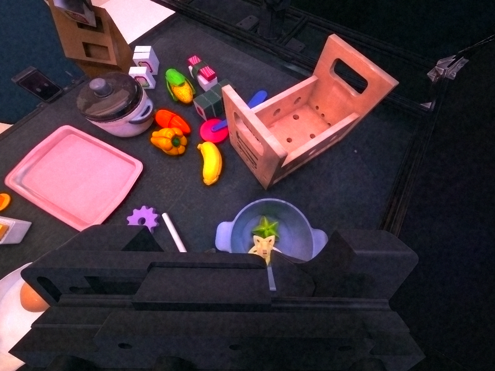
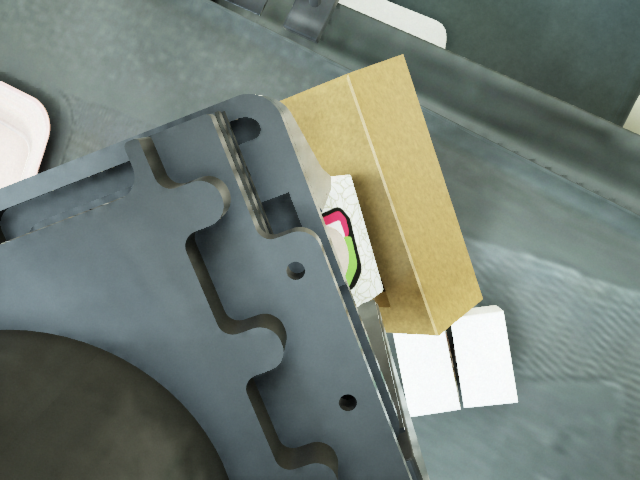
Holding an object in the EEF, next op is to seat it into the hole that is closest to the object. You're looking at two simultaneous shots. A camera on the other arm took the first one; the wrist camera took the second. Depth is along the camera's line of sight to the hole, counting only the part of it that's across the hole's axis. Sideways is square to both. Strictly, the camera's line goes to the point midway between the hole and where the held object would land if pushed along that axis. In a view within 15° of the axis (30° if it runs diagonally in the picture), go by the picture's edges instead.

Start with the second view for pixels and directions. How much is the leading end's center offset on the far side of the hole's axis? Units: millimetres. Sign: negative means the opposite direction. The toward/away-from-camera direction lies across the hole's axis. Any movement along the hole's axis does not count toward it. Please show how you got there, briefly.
The second view: leading end at [342, 233], hole at [345, 252]
The first view: leading end at [82, 16], hole at [89, 22]
Let g be the gap along the axis, d the offset away from the second view's camera, and s the offset downward in the second view
s ≈ -5.3 mm
In the second view it looks -2.1 mm out along the axis: 0.78 g + 0.62 d + 0.01 s = -2.1
In the first view it looks 9.7 mm out along the axis: 0.44 g - 0.79 d - 0.42 s = 9.7
Solving: g = 3.4 mm, d = -7.6 mm
So: -7.6
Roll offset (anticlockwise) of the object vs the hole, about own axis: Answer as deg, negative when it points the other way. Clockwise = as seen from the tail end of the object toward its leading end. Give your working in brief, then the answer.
Across its leading end, its midline runs from [325, 176] to [358, 288]
Matched to the hole, that would run from [321, 176] to [362, 288]
So it's rolled about 5° clockwise
So: -5
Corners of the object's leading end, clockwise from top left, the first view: [66, 3], [94, 12], [96, 27], [69, 19]
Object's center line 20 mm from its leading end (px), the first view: [75, 8]
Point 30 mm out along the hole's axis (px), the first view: [79, 12]
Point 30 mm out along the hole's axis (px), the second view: [275, 294]
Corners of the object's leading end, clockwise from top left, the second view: [302, 178], [350, 173], [384, 290], [335, 286]
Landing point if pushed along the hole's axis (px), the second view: [349, 229]
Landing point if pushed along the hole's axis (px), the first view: [83, 17]
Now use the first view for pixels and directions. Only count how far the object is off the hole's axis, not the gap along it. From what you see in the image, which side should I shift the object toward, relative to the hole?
The right
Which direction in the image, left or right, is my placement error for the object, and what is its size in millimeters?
Left, 6.8 mm
